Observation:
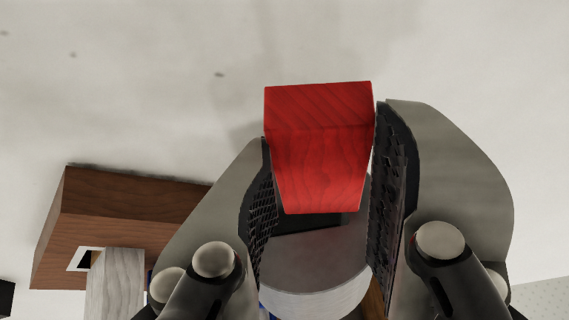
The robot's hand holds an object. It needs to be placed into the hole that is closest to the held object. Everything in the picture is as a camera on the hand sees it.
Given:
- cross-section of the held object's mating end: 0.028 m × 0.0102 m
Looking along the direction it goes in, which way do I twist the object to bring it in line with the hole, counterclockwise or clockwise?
Twist it 7.7° counterclockwise.

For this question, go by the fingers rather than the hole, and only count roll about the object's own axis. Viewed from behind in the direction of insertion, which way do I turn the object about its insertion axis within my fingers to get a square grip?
Clockwise

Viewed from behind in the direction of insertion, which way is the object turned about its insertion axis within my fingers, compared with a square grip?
Anticlockwise

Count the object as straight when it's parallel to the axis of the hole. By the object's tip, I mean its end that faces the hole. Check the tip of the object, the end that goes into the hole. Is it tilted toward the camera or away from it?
Away from it

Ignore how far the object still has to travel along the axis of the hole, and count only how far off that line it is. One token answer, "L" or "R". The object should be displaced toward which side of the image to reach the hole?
L

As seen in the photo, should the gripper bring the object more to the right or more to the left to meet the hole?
It should bring it more to the left.

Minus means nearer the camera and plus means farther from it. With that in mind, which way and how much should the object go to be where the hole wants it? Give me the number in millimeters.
-1 mm

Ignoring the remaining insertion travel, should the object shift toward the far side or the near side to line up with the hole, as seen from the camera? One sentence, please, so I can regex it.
It should shift toward the near side.
